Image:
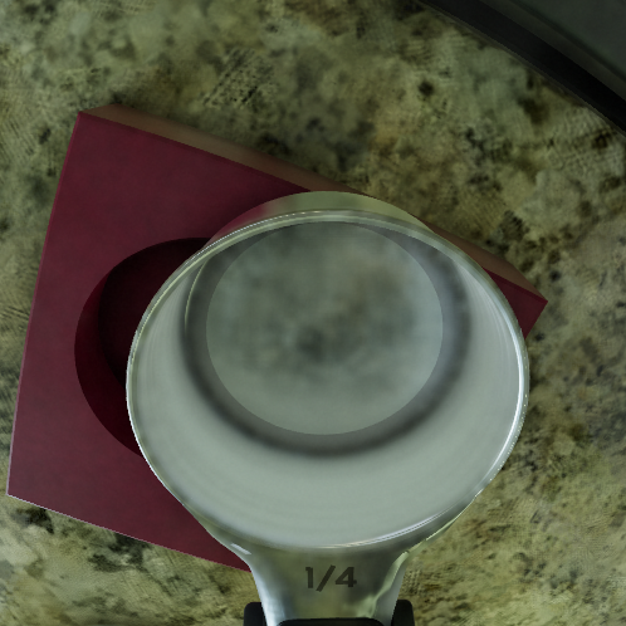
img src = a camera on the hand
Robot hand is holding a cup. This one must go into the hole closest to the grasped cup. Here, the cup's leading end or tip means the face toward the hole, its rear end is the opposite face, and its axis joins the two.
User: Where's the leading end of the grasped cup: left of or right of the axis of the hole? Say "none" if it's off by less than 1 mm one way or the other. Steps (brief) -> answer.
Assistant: Leading end at (324, 335), hole at (204, 369)
Gap along the axis ≈ 11.6 mm
Pushed straight in, it lands at (322, 311)
Its miss has a component of 110.8 px right
Scale that way ≈ 4.91 px/mm
Offset = 110.8 / 4.91 = 22.6 mm
Final answer: Right

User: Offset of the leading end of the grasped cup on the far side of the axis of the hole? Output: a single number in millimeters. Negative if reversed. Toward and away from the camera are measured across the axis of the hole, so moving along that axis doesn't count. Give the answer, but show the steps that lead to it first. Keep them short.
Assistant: Leading end at (324, 335), hole at (204, 369)
Gap along the axis ≈ 11.6 mm
Pushed straight in, it lands at (322, 311)
Its miss has a component of 72.1 px closer to the camera
Scale that way ≈ 4.41 px/mm
Offset = 72.1 / 4.41 = 16.3 mm
Final answer: -16.3

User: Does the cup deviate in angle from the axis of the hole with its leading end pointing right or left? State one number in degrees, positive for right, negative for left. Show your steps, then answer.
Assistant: Leading end at (324, 335)
20 mm back along its center line: (328, 394)
If it were straight, that would be at (330, 391)
The difference has a component of 1.6 px left
At about 6.55 px/mm, that's 1.6 / 6.55 = 0.2 mm
Its rear end leans asin(0.2 / 20) = 1° that way, so its leading end points right
Final answer: 1

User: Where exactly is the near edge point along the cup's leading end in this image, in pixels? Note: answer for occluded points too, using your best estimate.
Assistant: (350, 191)

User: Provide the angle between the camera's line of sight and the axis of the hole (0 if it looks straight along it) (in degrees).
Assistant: 30

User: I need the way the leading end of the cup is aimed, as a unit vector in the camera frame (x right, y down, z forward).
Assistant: [0.01, -0.58, 0.82]
